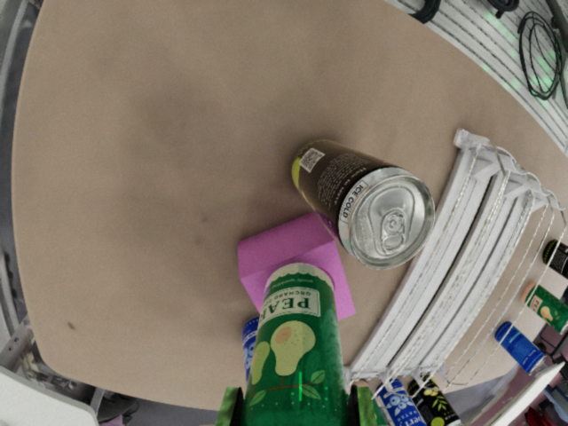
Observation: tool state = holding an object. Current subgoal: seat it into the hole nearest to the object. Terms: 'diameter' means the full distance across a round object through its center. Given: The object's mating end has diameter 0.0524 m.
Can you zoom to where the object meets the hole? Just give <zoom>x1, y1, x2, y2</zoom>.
<zoom>180, 106, 500, 426</zoom>
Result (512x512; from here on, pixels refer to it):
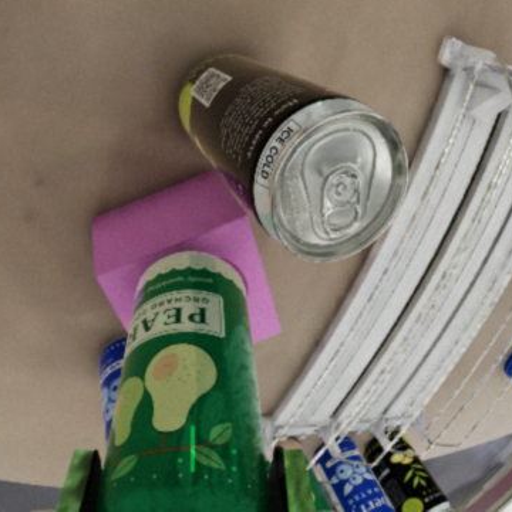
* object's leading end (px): (191, 290)
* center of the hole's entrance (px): (198, 300)
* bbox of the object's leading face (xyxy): [143, 249, 239, 325]
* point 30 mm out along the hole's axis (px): (213, 336)
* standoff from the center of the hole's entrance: 12.0 mm
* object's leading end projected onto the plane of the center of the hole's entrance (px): (185, 276)
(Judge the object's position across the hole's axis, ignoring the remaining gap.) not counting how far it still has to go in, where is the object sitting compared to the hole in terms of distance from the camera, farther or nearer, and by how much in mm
nearer, 17.9 mm
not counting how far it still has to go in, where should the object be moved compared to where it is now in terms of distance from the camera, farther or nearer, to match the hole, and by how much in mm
farther, 17.9 mm
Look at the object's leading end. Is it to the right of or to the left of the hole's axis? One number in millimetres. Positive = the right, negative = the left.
-1.7
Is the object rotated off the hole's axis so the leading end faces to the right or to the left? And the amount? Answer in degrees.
right, 14°
